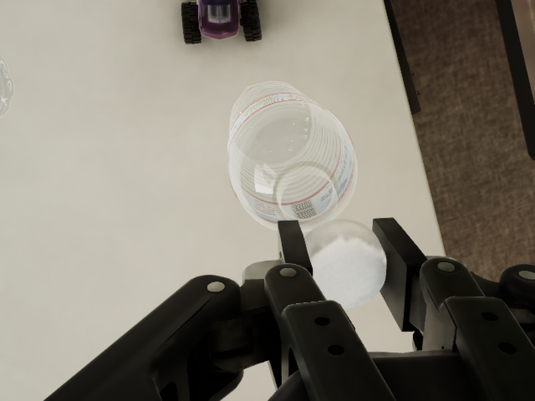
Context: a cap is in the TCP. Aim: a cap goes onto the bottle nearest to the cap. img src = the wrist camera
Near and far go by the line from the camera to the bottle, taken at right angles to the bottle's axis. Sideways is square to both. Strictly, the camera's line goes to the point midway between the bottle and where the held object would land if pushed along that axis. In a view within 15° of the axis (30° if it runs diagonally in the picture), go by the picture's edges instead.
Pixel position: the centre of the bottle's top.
[309, 202]
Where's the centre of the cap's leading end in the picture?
[338, 256]
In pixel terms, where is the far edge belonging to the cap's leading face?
[354, 288]
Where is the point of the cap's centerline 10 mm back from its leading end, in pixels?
[344, 272]
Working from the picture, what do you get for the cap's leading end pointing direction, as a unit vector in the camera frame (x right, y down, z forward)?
[-0.06, -0.39, 0.92]
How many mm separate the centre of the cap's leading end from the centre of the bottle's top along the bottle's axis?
31.8 mm
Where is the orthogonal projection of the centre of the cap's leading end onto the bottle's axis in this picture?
[324, 233]
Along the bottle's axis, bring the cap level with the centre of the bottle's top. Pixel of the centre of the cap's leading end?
[321, 222]
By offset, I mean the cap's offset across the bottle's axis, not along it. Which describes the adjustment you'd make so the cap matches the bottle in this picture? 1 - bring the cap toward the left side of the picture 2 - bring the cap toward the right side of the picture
1
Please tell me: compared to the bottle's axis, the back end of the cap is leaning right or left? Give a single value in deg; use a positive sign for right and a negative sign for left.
-3
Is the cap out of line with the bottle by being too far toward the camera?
No
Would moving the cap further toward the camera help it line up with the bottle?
Yes
